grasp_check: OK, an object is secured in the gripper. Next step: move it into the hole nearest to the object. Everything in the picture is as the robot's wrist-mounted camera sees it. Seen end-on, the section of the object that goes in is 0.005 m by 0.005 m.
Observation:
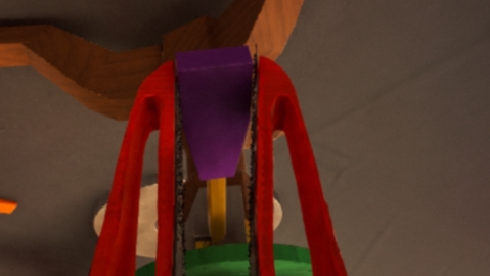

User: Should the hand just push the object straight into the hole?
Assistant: No. Tilt the object's tail end 8 degrees towards the camera, pivoting on its leading end. Twist it 4 degrees clockwise, as seen from its tail end. Move the object 4 mm left and 2 mm towards the camera. Then push it straight in.
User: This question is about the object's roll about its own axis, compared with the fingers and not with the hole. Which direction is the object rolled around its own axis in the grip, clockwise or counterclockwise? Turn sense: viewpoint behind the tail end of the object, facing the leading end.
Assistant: Counterclockwise
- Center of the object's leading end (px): (217, 235)
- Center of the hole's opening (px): (204, 244)
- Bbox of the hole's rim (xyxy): [194, 235, 214, 254]
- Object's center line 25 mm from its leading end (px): (216, 189)
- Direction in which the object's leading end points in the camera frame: [0.01, 0.68, 0.74]
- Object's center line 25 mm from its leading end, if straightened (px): (217, 200)
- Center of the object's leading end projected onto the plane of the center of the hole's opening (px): (217, 238)
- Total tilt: 8 degrees
